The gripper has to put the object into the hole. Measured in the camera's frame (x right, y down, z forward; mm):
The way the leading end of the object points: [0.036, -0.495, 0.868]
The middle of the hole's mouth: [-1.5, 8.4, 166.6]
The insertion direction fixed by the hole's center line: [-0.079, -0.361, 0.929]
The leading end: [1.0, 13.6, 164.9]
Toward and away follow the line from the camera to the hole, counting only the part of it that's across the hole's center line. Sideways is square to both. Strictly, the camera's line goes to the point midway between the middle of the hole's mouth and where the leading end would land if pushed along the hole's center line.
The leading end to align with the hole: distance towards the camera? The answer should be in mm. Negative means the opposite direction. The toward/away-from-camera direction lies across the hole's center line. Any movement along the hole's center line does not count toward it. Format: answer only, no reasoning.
+4.6

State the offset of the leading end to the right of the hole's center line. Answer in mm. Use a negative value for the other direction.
+1.5

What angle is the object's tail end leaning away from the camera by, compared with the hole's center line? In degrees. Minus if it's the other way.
+7

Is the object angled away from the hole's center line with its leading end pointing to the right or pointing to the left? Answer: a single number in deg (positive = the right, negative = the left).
+8
